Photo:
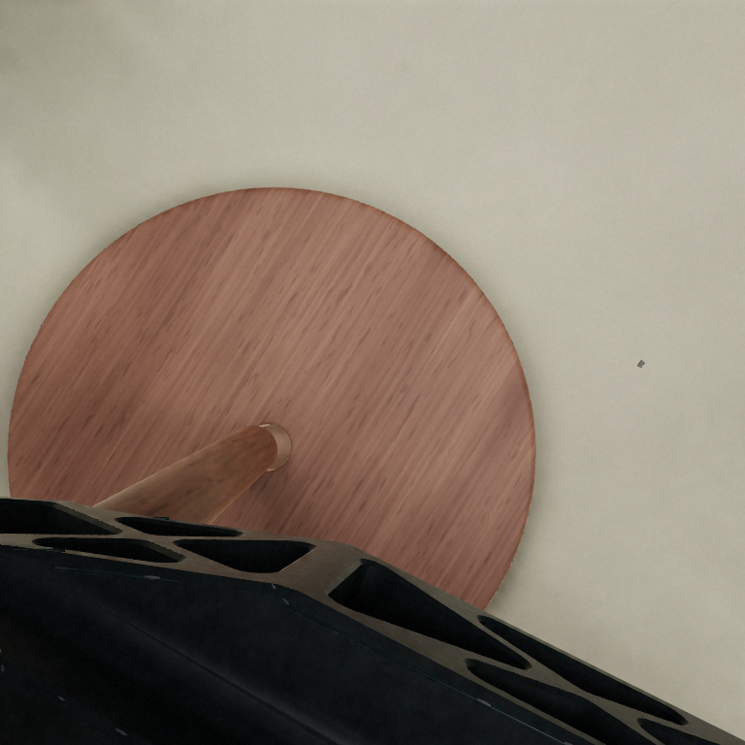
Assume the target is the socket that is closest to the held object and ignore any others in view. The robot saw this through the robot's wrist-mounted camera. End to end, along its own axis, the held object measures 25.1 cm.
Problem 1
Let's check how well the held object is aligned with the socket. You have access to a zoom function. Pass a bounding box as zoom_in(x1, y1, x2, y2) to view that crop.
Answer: zoom_in(190, 380, 300, 490)
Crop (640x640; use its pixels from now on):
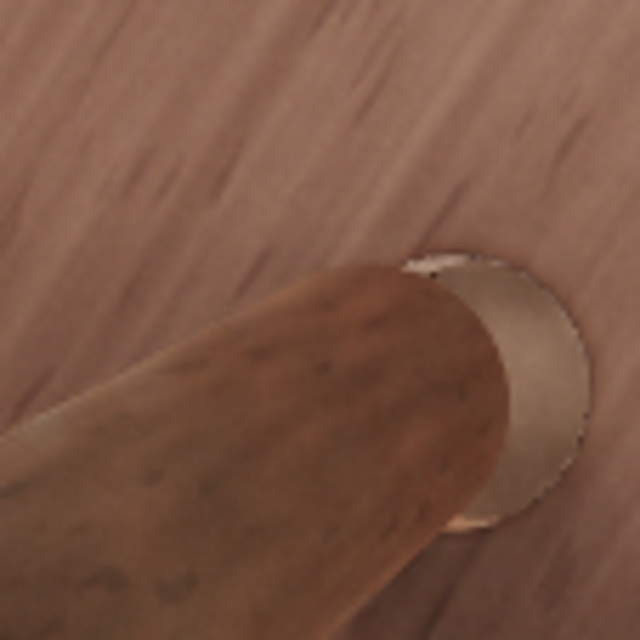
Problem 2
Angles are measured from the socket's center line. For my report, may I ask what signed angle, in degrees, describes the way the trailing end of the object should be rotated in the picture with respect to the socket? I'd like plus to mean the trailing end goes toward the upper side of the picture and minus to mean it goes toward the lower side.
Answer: +6.3°
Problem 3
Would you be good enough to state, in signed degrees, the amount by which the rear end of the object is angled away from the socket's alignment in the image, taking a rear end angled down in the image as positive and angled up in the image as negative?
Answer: +6.3°
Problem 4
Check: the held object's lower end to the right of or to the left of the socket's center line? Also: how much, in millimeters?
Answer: Right, 0.1 mm
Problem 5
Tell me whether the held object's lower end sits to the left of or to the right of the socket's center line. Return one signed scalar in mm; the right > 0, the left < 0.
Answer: 0.1
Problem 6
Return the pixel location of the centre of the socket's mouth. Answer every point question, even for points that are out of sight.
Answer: (450, 392)
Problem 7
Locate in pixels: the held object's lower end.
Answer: (371, 402)
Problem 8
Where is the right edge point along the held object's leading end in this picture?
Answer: (513, 401)
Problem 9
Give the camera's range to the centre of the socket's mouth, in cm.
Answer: 22.5 cm
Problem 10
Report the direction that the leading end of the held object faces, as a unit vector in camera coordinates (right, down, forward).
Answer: [0.03, -0.03, 1.00]
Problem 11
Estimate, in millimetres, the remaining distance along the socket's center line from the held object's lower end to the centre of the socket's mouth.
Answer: Unclear from nearly end-on: probably 8 to 32 mm. A look from the side would help.
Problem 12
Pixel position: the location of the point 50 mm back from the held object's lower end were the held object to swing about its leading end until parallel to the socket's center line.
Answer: (79, 426)
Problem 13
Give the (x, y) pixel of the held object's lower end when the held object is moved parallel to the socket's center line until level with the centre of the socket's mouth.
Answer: (451, 395)
